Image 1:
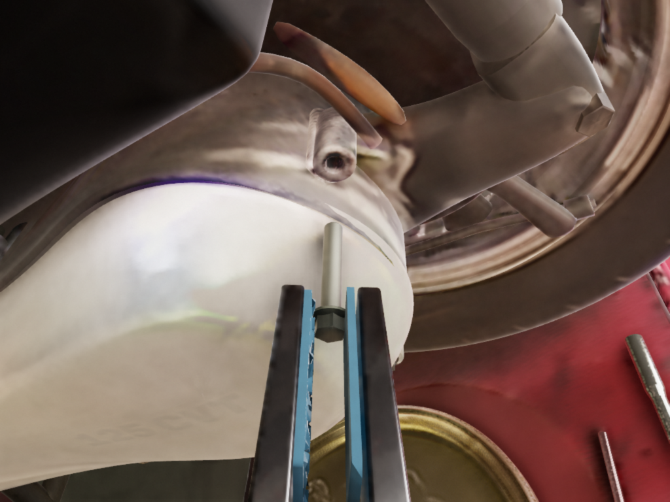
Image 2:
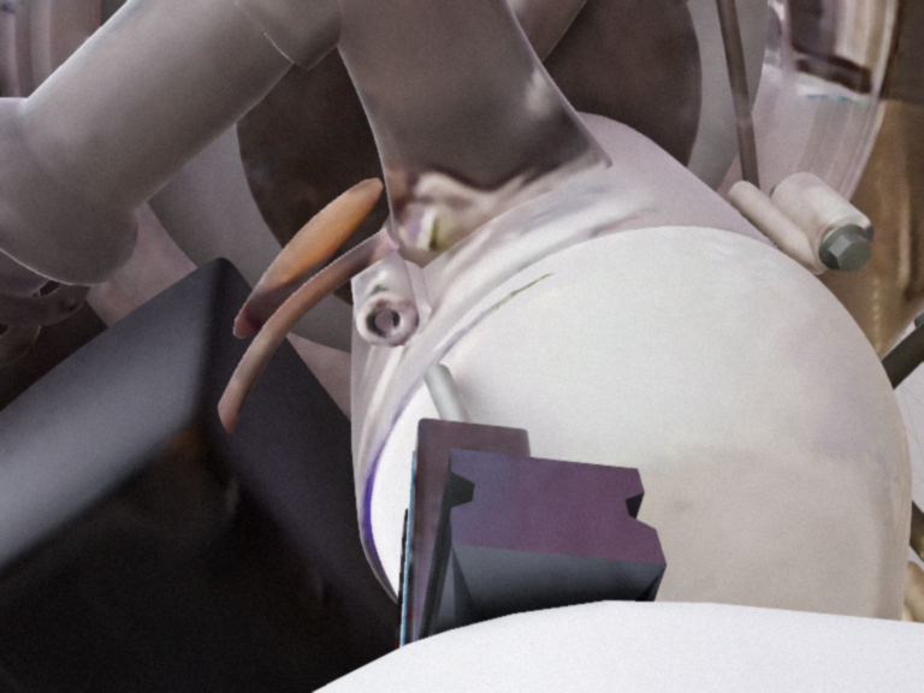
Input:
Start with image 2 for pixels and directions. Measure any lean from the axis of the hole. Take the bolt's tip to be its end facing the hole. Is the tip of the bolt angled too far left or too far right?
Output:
Too far left
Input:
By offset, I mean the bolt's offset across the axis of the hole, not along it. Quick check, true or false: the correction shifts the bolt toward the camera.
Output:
True
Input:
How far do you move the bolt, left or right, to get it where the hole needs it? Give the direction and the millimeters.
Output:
8 mm left
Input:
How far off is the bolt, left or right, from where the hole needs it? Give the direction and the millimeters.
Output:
8 mm right
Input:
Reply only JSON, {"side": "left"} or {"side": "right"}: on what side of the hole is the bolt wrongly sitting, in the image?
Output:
{"side": "right"}
